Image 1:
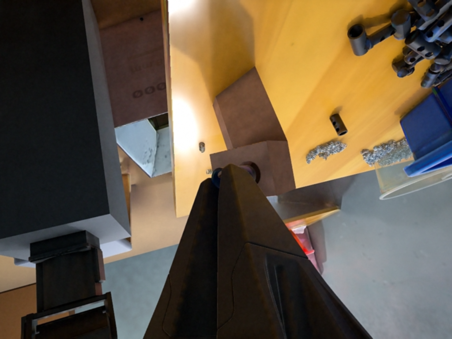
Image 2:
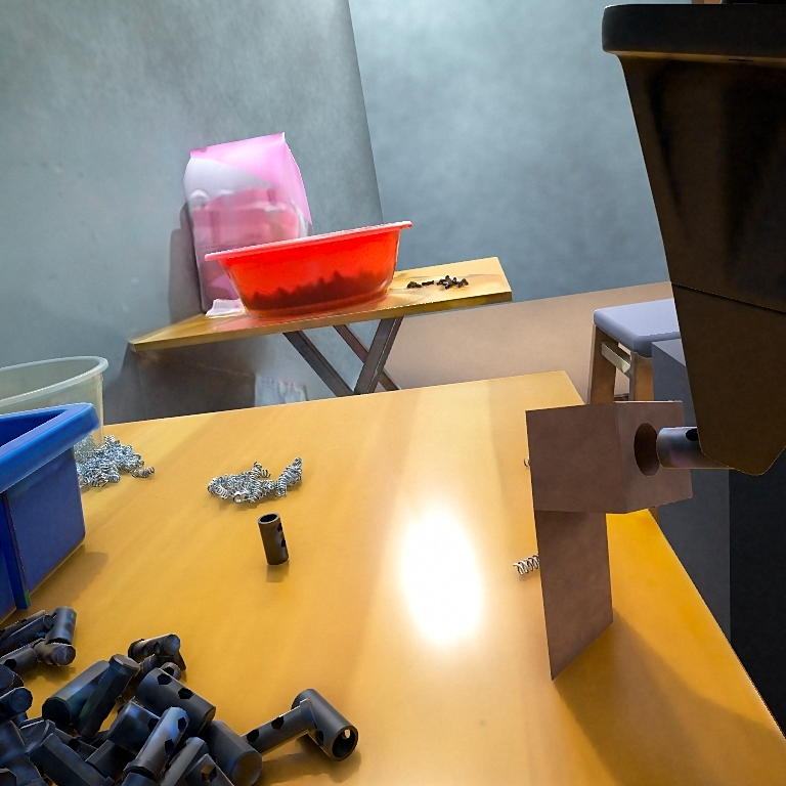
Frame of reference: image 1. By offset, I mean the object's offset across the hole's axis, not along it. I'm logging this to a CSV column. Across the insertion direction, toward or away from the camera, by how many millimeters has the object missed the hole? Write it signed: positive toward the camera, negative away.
2.6
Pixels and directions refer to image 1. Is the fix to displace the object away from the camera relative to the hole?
Yes
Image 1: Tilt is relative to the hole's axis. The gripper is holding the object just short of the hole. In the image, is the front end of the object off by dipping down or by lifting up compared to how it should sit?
down
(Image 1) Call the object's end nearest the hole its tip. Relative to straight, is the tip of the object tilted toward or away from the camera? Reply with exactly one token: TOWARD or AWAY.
TOWARD
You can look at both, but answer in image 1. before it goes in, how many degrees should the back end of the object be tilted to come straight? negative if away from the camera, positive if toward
+5°
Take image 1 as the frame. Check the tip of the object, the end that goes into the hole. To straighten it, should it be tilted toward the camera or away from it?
Away from it
